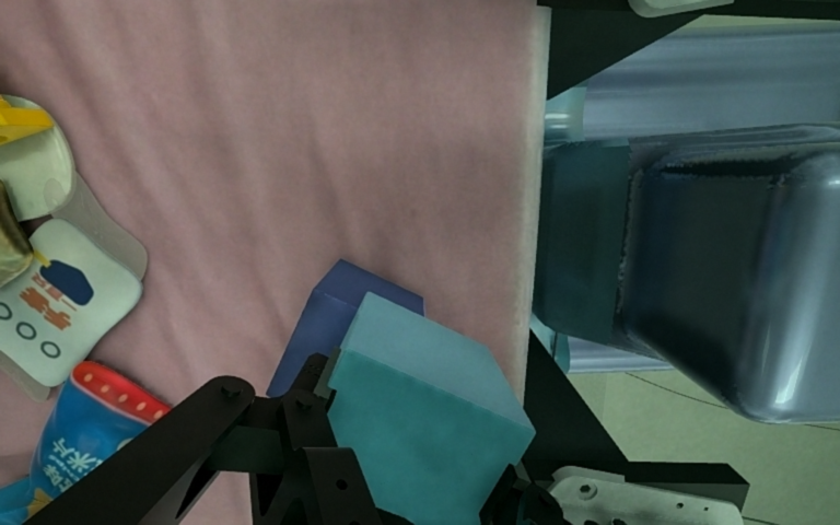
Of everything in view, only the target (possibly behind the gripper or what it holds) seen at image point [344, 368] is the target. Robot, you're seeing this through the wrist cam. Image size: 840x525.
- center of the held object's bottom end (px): (399, 375)
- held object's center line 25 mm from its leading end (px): (399, 402)
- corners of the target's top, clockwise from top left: (312, 287), (428, 340), (372, 440), (263, 396)
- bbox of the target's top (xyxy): [263, 287, 428, 440]
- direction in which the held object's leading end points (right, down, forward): [-0.05, -0.18, 0.98]
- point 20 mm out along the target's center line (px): (336, 390)
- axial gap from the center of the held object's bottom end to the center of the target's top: 0.63 cm
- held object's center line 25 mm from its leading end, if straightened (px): (397, 405)
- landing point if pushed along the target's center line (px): (400, 369)
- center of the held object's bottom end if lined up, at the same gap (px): (342, 375)

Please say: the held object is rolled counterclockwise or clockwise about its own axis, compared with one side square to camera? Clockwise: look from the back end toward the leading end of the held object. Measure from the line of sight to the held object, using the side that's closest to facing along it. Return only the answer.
clockwise

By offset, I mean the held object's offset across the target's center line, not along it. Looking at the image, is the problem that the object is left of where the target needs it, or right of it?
It's right of it.

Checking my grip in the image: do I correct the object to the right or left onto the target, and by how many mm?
Left, 30.1 mm

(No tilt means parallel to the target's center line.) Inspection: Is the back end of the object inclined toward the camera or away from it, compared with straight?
The back end is inclined 4° toward the camera.

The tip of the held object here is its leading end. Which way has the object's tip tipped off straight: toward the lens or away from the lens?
Away from the lens, by 4°.

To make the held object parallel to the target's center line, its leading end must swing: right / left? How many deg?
right, 1°

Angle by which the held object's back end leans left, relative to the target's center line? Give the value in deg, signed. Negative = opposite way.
-1
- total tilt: 5°
